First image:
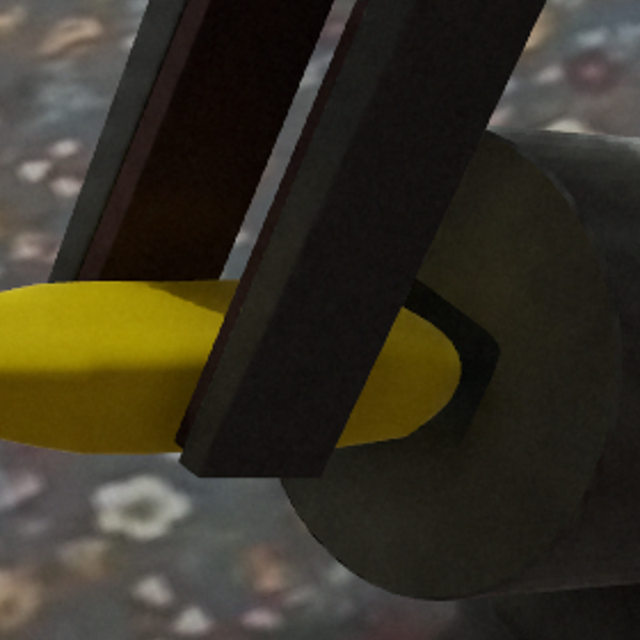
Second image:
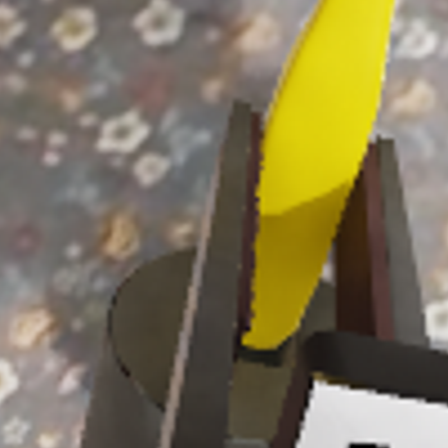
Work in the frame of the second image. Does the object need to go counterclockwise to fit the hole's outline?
Yes

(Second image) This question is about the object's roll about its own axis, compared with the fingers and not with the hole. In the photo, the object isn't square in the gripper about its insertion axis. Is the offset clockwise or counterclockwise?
Clockwise

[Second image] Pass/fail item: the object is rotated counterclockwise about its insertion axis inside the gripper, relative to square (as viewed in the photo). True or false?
False
